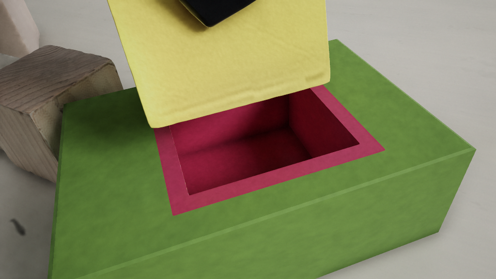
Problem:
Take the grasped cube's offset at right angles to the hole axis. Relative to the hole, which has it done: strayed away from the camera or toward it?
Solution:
away
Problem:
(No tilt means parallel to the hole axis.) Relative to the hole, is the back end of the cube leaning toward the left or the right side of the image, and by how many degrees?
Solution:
Toward the left side, 5 degrees
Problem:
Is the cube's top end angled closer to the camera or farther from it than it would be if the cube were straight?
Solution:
It's angled farther from the camera.
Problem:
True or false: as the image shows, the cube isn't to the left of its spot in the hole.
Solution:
False
